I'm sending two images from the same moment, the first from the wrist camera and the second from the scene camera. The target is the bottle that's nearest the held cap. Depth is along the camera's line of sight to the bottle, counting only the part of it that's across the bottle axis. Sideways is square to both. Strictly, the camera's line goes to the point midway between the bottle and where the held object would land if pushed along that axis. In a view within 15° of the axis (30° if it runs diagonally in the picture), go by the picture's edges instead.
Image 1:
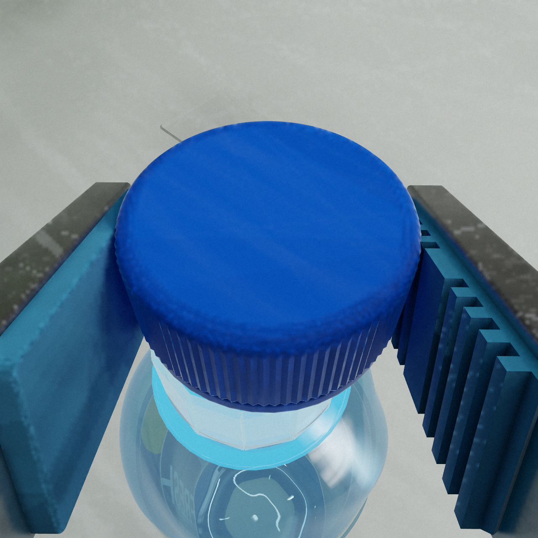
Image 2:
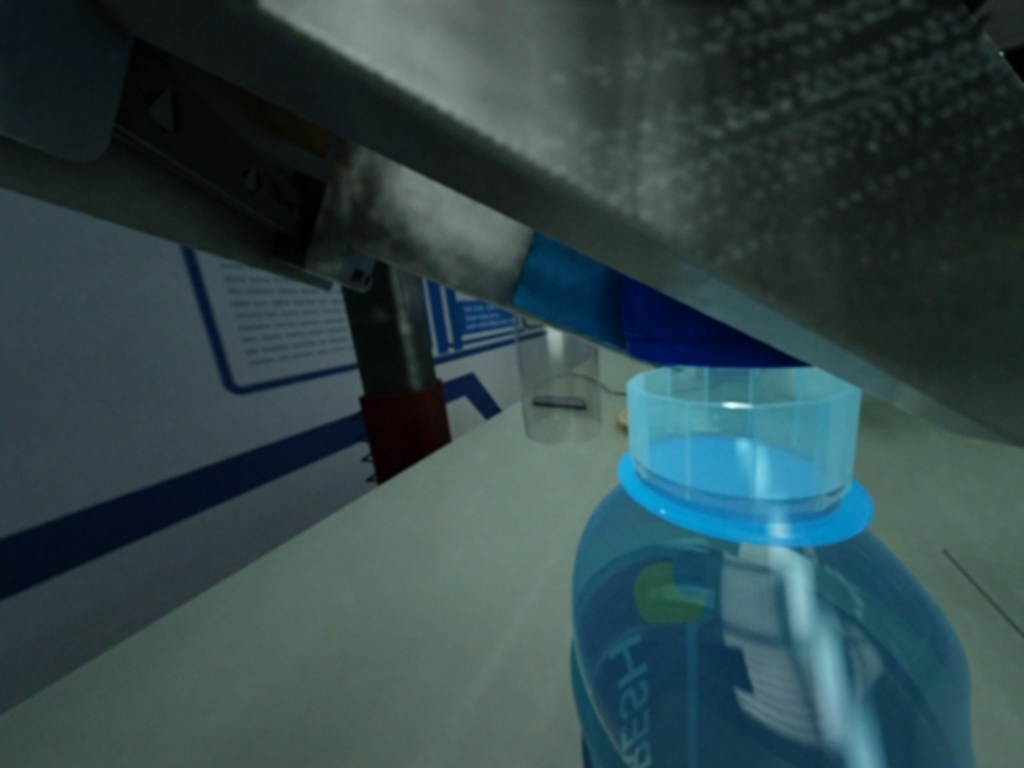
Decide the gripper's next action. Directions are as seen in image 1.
Shift the held cap 3 mm to the left. Then slide it straight on.

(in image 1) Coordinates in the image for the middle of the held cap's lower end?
[267, 295]

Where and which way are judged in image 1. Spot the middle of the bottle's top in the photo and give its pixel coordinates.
[249, 318]

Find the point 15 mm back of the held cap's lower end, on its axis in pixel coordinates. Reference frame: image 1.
[268, 236]

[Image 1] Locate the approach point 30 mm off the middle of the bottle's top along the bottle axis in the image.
[243, 198]

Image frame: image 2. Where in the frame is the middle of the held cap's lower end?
[745, 349]

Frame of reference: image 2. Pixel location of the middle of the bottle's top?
[725, 379]

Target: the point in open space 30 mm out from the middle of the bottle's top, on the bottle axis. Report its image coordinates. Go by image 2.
[729, 211]

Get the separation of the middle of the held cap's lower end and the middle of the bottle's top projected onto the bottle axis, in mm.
6

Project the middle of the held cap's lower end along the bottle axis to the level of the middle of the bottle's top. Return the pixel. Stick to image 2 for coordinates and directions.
[744, 381]

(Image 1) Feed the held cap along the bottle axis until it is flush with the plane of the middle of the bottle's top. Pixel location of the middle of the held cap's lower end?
[267, 313]

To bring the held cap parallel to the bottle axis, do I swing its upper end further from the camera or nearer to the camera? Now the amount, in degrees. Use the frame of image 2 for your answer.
1° nearer

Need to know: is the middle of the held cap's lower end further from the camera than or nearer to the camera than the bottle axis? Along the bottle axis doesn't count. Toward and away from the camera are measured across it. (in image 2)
nearer
